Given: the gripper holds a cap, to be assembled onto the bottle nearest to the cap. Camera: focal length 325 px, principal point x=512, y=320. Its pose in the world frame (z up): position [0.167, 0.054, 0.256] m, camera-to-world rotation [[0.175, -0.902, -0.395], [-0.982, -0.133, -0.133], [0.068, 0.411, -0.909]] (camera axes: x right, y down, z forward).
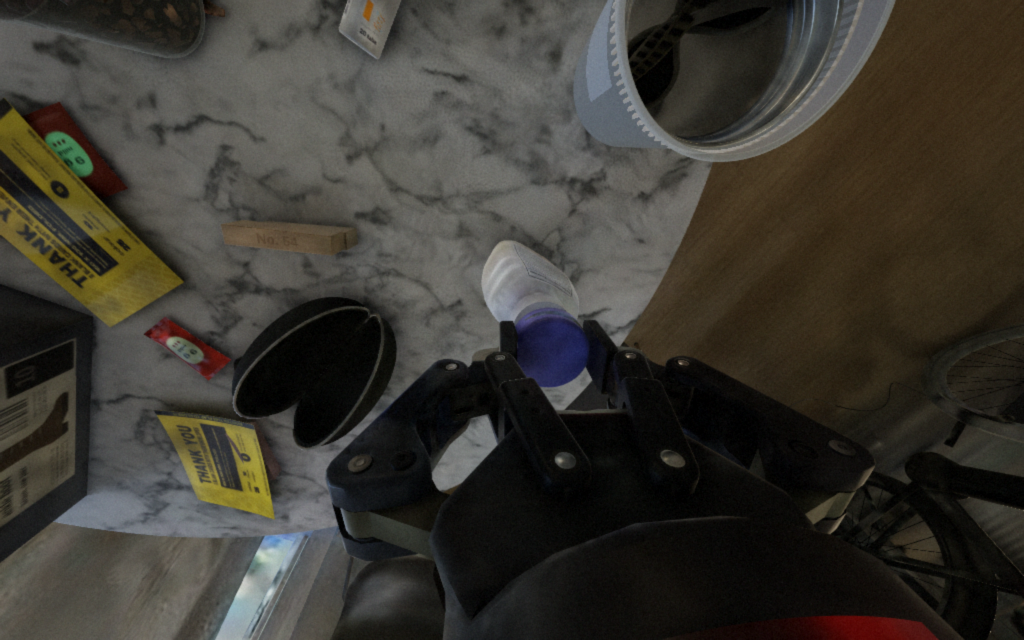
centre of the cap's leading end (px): x=547, y=341

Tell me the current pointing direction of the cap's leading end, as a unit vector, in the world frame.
[0.00, -0.01, -1.00]
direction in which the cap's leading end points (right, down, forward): [-0.06, -0.41, 0.91]
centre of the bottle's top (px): x=542, y=329

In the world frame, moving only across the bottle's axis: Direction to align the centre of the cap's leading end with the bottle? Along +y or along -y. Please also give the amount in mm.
0.9 mm -y

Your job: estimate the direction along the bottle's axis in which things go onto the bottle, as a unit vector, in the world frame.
[0.00, 0.00, -1.00]
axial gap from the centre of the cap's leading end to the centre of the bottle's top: 18.0 mm
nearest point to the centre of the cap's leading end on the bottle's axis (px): x=548, y=344

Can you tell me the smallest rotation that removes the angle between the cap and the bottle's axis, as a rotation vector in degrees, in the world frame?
[1, 0, 0]
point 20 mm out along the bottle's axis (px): x=548, y=346
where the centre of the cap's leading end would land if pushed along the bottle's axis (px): x=541, y=327
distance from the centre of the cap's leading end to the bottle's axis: 1.6 mm
